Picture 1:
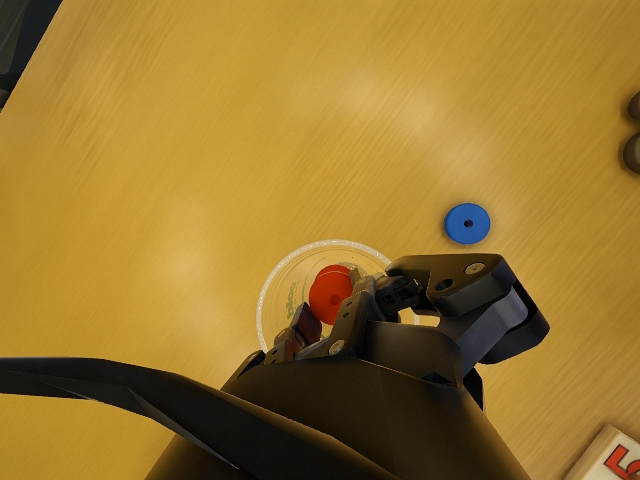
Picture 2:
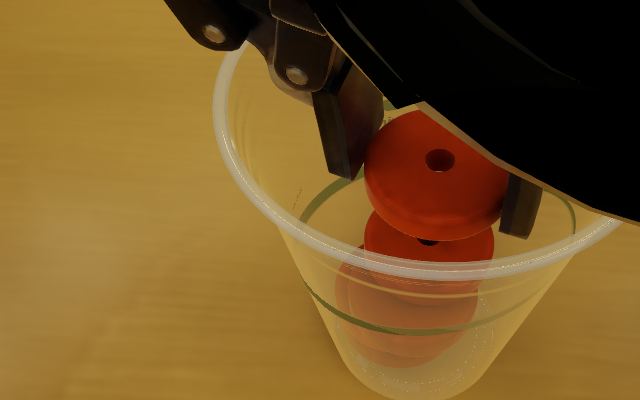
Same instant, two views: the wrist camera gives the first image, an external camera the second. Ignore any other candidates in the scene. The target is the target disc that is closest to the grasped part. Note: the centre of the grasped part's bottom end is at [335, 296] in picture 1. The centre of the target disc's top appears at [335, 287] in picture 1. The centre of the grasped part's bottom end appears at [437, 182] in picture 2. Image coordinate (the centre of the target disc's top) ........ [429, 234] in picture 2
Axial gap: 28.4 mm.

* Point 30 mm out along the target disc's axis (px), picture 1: [331, 294]
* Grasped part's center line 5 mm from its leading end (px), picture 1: [335, 298]
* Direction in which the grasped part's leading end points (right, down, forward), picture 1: [0.15, -0.01, 0.99]
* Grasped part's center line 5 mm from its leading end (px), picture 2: [439, 170]
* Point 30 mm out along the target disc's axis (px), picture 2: [436, 168]
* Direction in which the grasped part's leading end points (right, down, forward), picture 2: [0.06, 0.60, 0.80]
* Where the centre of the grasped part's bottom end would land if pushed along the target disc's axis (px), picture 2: [430, 244]
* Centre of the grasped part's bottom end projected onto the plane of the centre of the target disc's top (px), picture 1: [338, 289]
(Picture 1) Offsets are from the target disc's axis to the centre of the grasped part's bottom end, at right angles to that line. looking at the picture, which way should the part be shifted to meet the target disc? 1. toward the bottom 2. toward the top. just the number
2
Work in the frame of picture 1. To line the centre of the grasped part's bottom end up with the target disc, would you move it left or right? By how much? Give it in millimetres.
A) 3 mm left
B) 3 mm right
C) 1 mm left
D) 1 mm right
A
